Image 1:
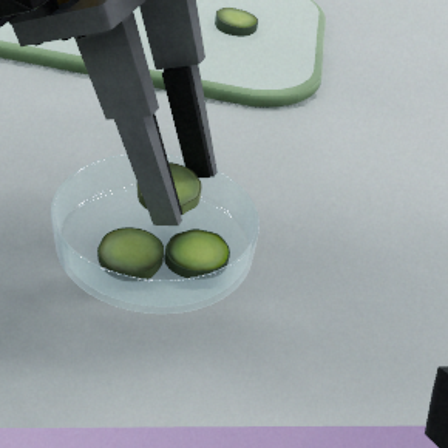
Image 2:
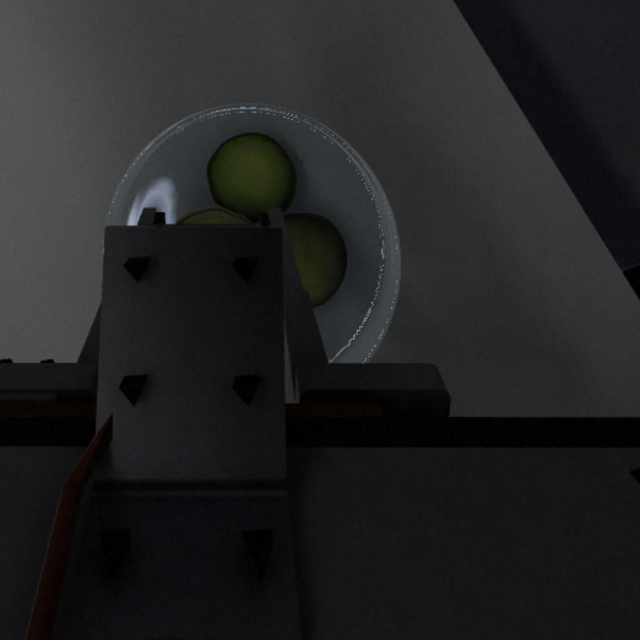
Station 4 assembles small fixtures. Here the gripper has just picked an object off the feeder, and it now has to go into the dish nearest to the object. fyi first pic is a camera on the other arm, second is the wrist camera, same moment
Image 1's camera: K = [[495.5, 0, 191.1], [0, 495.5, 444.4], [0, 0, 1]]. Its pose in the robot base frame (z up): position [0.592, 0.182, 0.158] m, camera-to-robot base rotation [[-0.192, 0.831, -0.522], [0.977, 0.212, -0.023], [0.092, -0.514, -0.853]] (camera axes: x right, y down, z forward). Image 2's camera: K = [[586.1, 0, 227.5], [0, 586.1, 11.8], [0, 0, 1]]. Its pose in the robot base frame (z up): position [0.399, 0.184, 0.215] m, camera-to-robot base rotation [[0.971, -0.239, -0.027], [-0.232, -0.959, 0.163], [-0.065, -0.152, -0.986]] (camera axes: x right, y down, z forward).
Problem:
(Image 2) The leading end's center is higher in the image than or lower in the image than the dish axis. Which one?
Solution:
Higher
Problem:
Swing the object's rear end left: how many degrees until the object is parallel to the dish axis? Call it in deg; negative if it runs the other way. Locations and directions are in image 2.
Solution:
4
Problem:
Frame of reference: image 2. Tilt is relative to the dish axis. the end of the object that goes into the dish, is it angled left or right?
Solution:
left
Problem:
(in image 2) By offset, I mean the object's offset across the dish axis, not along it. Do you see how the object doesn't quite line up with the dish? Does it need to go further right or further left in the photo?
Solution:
It needs to go further right.
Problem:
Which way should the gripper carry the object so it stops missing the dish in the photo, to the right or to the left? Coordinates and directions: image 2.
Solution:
It should carry it to the right.
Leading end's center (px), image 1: (170, 193)
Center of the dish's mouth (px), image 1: (157, 210)
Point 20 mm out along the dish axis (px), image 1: (158, 168)
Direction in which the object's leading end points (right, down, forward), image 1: [-0.07, 0.46, 0.88]
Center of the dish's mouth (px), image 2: (248, 255)
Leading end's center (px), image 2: (212, 253)
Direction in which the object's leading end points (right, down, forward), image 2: [0.00, 0.16, 0.99]
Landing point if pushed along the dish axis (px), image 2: (212, 251)
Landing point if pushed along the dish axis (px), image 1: (170, 198)
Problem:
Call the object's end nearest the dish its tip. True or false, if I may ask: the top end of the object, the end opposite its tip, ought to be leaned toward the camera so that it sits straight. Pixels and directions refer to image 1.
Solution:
False
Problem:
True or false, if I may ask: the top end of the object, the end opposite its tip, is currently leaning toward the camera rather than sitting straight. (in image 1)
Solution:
True
